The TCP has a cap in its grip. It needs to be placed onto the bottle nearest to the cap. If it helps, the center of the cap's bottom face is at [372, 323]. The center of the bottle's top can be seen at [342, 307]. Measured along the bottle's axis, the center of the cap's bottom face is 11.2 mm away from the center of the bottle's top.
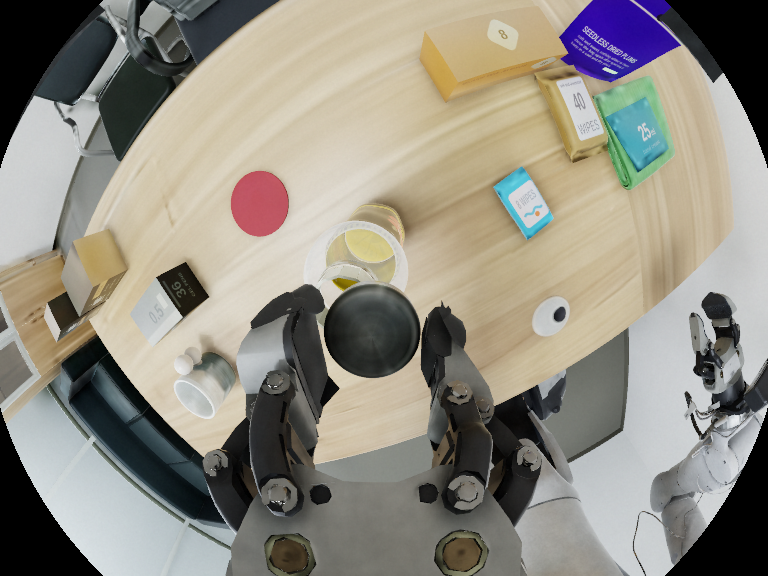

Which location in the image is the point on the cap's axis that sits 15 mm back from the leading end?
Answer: [372, 332]
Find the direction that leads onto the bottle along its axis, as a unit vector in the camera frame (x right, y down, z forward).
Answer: [0.04, -0.37, 0.93]
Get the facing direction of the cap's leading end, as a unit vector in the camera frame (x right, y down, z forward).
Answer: [-0.01, -0.12, 0.99]
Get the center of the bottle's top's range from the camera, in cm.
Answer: 14.2 cm
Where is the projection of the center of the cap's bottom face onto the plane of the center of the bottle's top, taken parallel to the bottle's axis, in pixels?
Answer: [374, 313]
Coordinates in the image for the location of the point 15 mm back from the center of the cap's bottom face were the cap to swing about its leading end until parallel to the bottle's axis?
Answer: [370, 341]
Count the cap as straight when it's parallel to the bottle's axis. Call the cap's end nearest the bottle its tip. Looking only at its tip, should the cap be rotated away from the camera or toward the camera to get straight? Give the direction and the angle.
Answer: Toward the camera, 15°
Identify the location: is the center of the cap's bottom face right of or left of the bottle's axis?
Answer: right
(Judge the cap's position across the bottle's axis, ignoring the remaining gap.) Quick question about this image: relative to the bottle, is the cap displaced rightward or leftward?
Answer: It's displaced rightward.
